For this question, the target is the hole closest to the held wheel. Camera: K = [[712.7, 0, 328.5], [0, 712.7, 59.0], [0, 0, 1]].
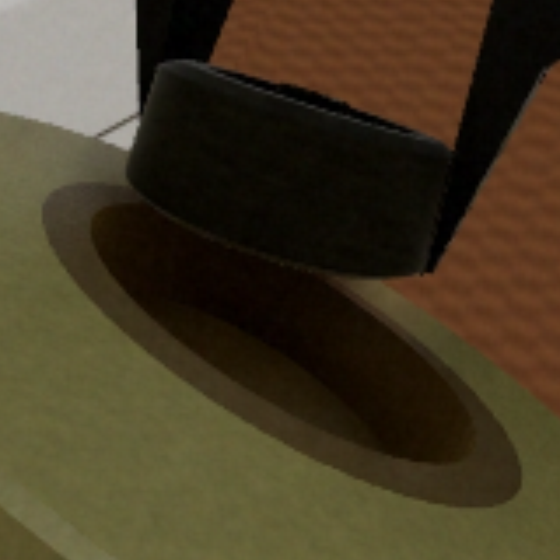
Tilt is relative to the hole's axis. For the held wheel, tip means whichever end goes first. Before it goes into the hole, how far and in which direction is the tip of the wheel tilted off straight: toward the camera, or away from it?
3° away from the camera
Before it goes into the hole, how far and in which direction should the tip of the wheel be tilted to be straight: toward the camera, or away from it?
3° toward the camera
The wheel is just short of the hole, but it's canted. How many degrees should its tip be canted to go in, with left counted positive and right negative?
+11°
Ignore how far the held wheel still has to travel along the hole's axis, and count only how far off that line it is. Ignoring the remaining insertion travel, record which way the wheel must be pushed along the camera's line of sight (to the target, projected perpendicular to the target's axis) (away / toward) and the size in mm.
Toward, 17.1 mm
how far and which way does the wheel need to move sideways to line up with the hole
6.2 mm right
